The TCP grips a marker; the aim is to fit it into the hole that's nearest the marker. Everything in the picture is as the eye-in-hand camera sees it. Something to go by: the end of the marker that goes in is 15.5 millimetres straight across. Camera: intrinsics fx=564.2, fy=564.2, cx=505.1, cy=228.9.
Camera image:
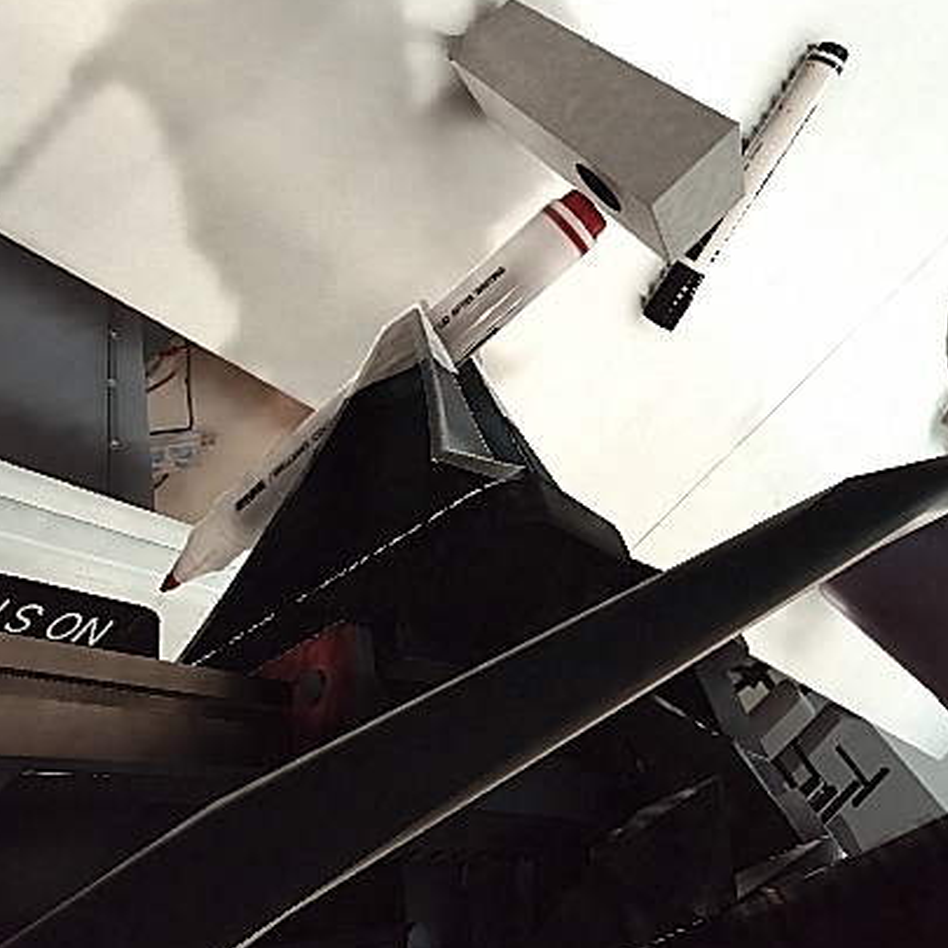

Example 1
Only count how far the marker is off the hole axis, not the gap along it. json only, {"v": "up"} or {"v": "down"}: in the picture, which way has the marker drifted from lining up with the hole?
{"v": "down"}

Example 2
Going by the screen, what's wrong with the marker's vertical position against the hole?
It's low

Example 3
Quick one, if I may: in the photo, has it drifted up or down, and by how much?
Down, 2 mm
